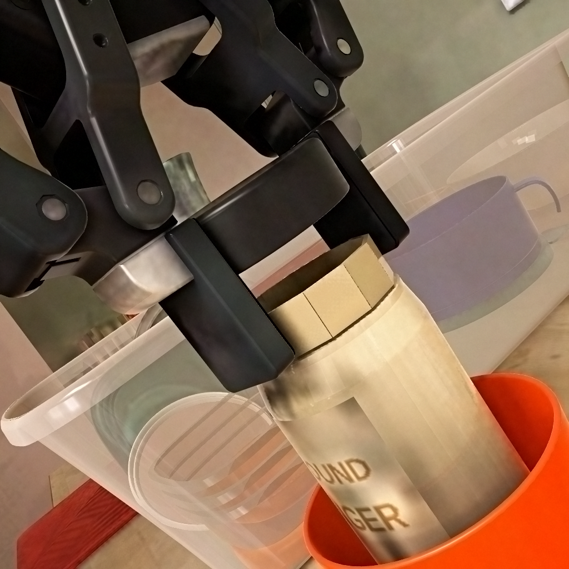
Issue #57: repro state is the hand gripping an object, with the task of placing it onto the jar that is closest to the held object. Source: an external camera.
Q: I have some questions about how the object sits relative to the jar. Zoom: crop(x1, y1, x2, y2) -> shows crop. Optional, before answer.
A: crop(120, 120, 420, 420)
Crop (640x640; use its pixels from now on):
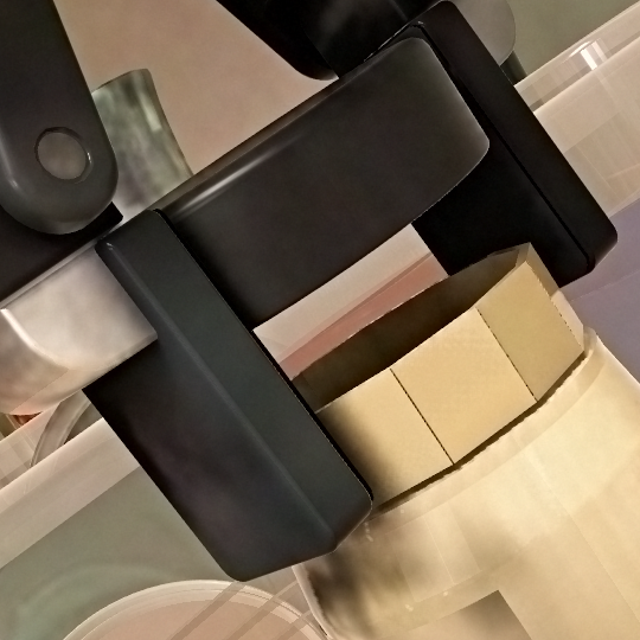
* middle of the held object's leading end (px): (314, 260)
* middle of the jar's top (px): (374, 344)
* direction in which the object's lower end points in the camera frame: [0.56, 0.81, 0.18]
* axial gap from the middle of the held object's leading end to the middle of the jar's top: 12 mm
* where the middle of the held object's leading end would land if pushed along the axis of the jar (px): (371, 345)
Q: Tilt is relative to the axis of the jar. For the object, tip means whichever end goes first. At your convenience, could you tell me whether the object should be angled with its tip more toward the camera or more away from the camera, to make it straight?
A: Toward
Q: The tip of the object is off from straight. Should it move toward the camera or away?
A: toward
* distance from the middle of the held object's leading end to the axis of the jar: 1 mm
